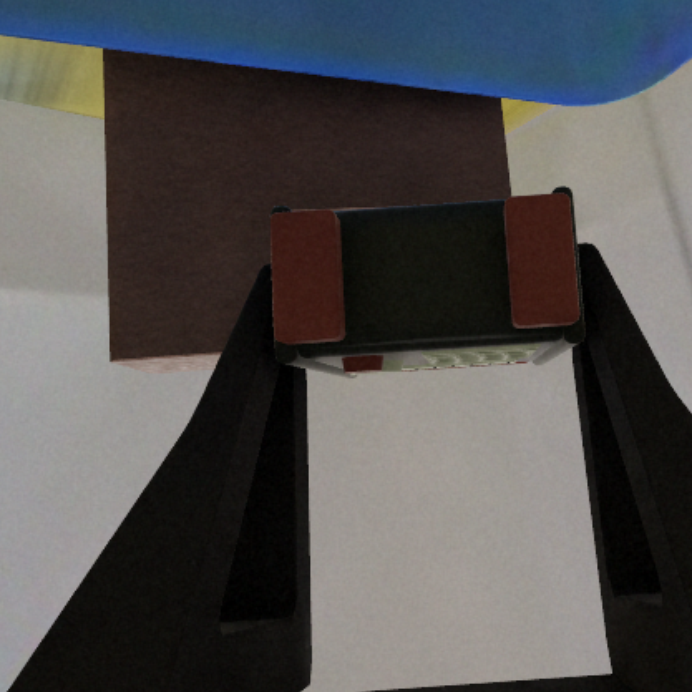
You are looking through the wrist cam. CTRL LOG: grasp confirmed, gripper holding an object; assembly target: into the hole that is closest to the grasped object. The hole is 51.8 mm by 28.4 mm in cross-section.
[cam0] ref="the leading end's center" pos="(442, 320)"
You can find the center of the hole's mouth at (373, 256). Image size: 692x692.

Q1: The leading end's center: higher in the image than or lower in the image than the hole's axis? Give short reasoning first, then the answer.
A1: Leading end at (442, 320), hole at (373, 256)
Gap along the axis ≈ 20.2 mm
Pushed straight in, it lands at (432, 332)
Its miss has a component of 74.4 px toward the bottom of the picture
Scale that way ≈ 3.52 px/mm
Offset = 74.4 / 3.52 = 21.1 mm
Final answer: lower
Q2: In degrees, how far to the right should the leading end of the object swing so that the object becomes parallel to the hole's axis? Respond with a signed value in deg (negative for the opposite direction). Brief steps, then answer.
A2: Leading end at (442, 320)
50 mm back along its center line: (429, 282)
If it were straight, that would be at (482, 273)
The difference has a component of 52.4 px to the left
At about 5.75 px/mm, that's 52.4 / 5.75 = 9.1 mm
Its rear end leans asin(9.1 / 50) = 10° that way, so its leading end points to the right
Final answer: -10
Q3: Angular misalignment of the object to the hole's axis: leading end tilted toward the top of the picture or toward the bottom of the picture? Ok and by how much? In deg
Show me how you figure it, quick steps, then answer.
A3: Leading end at (442, 320)
50 mm back along its center line: (429, 282)
If it were straight, that would be at (482, 273)
The difference has a component of 10.8 px toward the bottom of the picture
At about 5.67 px/mm, that's 10.8 / 5.67 = 1.9 mm
Its rear end leans asin(1.9 / 50) = 2° that way, so its leading end points toward the top of the picture
Final answer: up, 2°
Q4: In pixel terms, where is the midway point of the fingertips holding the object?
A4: (431, 266)
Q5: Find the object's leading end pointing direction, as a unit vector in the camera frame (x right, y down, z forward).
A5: [0.01, 0.11, 0.99]
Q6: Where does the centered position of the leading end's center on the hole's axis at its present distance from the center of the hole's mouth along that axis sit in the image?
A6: (376, 234)
